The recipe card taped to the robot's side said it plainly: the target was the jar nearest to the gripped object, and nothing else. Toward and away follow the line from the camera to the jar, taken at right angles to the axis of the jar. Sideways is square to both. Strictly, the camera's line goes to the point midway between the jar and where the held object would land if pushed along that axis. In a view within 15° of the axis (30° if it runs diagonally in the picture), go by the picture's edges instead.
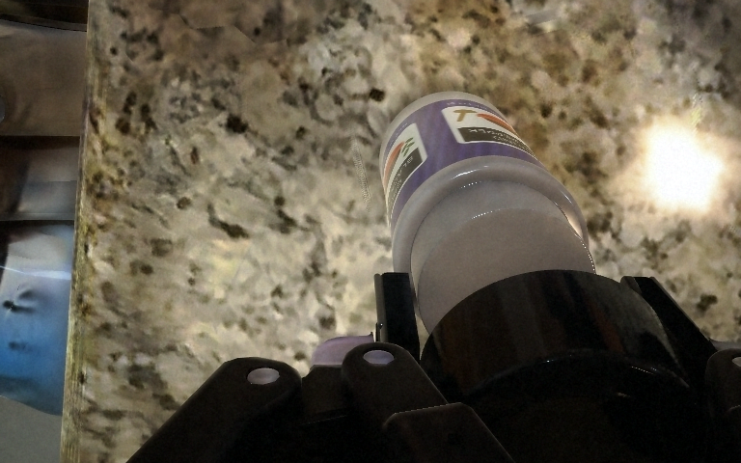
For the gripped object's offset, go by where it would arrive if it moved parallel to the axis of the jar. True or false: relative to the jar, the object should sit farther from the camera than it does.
False
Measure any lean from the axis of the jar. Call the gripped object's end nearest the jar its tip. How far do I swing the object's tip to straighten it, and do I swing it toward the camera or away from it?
10°, away from the camera
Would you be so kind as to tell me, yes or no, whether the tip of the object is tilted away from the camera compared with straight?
No
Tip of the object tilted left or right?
Right
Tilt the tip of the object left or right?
Left
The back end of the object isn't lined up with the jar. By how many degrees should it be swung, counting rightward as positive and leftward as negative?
+5°
